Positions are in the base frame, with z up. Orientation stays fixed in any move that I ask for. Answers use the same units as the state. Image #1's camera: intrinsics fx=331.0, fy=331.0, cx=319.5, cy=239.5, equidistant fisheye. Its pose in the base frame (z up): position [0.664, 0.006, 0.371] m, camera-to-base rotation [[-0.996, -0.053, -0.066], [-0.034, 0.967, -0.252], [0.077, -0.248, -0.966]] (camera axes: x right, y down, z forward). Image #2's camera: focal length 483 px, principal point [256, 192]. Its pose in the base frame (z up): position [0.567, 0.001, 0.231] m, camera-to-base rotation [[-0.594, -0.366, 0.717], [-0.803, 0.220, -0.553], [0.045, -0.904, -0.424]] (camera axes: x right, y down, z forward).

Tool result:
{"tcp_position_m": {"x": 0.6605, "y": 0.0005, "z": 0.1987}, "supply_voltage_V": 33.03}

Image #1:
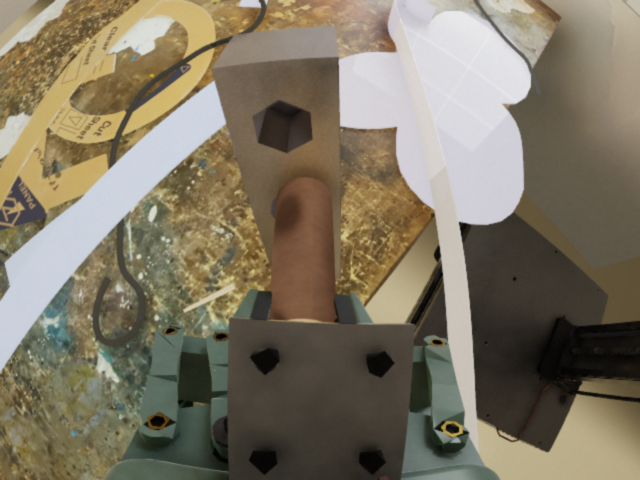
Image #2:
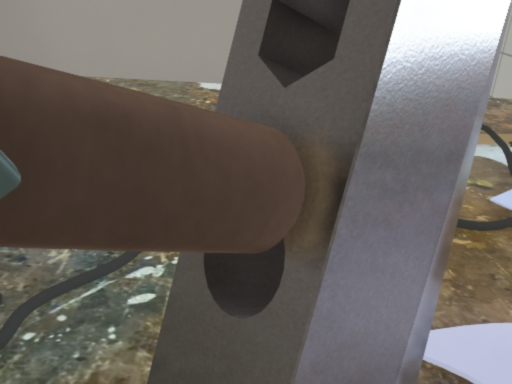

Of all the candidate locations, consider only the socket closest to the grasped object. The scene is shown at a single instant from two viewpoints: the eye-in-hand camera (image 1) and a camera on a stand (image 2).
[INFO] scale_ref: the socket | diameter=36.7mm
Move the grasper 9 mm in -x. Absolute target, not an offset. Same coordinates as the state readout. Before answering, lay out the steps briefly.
Now at {"x": 0.6605, "y": 0.0005, "z": 0.1987}
Move by {"x": -0.0090, "y": 0.0000, "z": 0.0000}
x: 0.6605 - 0.0090 = 0.6515
y: 0.0005 + 0.0000 = 0.0005
z: 0.1987 + 0.0000 = 0.1987
Answer: {"x": 0.6515, "y": 0.0005, "z": 0.1987}

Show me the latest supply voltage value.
33.03 V
